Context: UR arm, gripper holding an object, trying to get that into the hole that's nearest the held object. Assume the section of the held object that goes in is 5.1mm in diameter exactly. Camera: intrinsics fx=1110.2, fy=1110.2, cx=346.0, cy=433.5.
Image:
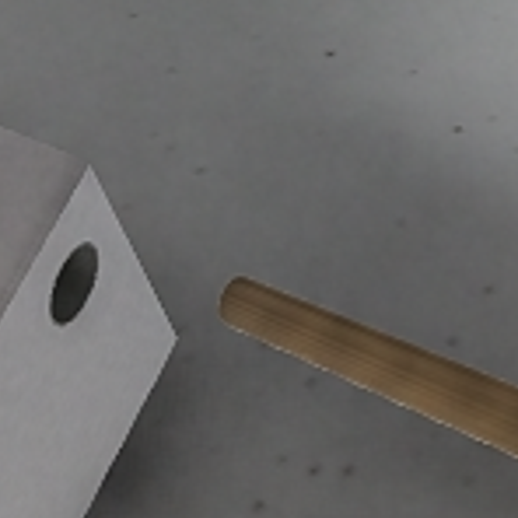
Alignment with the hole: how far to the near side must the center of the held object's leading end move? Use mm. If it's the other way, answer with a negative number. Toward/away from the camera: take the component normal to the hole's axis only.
4.4

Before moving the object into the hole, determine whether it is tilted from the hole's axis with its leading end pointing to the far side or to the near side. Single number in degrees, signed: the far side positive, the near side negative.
0

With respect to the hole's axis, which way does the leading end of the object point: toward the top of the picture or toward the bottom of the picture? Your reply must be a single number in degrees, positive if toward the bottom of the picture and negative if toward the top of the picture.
-1

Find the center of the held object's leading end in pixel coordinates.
(225, 296)

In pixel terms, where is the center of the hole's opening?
(74, 284)

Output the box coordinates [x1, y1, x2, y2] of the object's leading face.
[213, 271, 238, 320]

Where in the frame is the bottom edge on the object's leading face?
(215, 320)

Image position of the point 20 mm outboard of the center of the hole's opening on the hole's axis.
(303, 380)

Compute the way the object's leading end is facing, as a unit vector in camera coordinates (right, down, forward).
[-0.90, -0.40, 0.16]

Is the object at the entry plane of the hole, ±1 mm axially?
no

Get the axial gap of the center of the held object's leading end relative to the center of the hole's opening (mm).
10.4

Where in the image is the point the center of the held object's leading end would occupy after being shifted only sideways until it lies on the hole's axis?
(191, 334)

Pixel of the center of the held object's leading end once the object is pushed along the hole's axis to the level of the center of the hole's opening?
(113, 249)
